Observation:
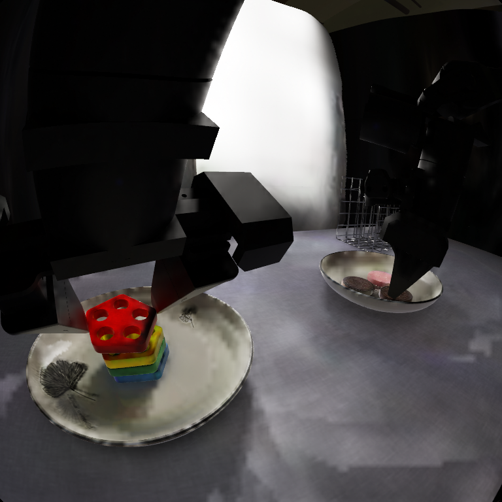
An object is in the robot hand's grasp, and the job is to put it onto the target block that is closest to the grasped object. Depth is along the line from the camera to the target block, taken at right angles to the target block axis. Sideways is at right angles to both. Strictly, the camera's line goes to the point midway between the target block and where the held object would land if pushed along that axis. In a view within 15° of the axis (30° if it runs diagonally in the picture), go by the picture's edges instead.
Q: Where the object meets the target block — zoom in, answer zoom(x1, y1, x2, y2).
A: zoom(40, 260, 180, 400)
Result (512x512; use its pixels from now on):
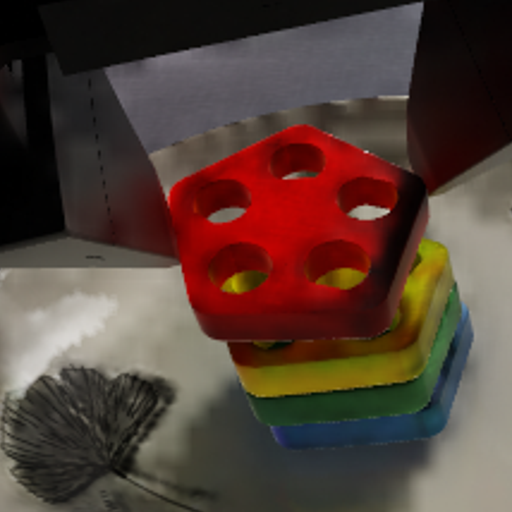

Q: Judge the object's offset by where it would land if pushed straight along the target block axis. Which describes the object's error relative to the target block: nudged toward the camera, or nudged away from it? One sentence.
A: It's nudged toward the camera.

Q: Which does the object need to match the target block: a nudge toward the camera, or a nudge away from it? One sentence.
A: It needs a nudge away from the camera.

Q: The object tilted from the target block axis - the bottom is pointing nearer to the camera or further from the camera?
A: Further

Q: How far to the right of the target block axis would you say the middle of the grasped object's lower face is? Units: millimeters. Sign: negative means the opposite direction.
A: -3.0

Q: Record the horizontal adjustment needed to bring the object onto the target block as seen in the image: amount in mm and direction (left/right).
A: 3.0 mm right
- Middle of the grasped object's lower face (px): (299, 246)
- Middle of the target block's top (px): (324, 284)
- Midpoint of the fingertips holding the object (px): (292, 216)
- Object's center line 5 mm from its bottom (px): (294, 228)
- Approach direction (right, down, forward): [-0.03, 0.95, 0.31]
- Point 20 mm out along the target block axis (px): (302, 202)
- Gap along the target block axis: 11.9 mm
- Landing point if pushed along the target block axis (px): (312, 294)
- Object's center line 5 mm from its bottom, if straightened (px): (293, 225)
